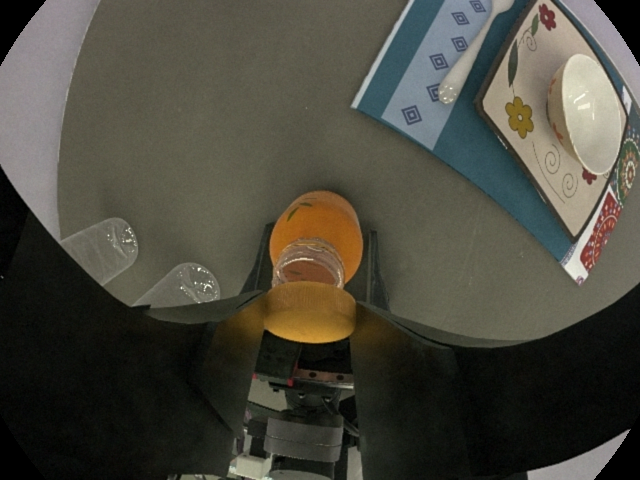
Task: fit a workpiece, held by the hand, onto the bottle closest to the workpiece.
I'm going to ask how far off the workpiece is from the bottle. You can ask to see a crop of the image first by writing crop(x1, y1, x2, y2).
crop(250, 230, 380, 360)
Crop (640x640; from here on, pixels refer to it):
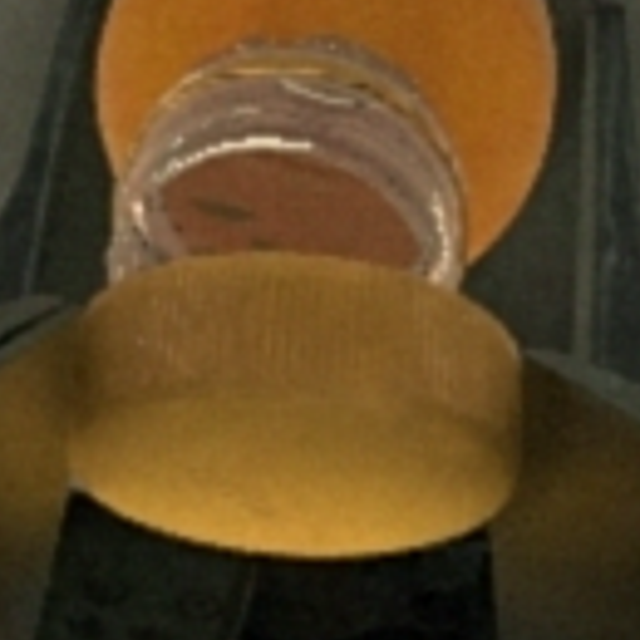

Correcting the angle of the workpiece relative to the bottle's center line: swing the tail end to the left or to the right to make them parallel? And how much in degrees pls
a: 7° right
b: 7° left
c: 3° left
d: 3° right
b

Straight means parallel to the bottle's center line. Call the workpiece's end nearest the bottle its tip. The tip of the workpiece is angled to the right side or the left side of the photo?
It is angled to the left side.

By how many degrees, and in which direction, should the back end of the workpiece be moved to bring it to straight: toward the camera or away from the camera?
27°, toward the camera

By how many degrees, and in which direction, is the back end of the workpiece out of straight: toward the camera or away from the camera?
27°, away from the camera

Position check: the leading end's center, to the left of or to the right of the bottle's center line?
Right

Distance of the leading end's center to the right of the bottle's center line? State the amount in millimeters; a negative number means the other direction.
4

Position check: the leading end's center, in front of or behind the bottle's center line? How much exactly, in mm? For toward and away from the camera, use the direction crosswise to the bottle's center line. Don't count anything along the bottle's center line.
1 mm in front
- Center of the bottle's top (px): (273, 290)
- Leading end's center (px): (296, 367)
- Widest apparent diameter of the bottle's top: 340 px
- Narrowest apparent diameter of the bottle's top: 284 px
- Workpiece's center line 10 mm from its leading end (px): (288, 468)
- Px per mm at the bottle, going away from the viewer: 8.3
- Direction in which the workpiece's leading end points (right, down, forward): [0.05, -0.75, 0.66]
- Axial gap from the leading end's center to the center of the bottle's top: 13 mm
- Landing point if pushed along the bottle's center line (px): (311, 291)
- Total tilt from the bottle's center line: 28°
